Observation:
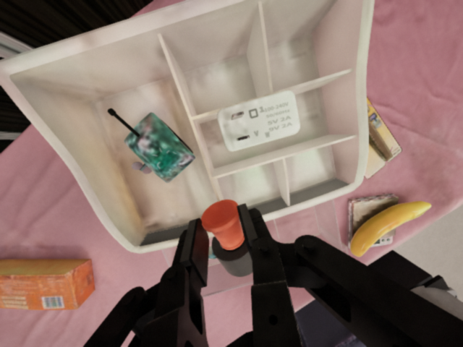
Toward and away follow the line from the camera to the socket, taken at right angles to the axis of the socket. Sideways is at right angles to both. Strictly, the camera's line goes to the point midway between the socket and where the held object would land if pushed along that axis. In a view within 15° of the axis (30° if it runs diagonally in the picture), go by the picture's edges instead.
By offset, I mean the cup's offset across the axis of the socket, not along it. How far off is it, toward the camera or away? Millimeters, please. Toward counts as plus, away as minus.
+16.9 mm
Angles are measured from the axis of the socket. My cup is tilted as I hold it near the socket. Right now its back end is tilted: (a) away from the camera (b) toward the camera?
a
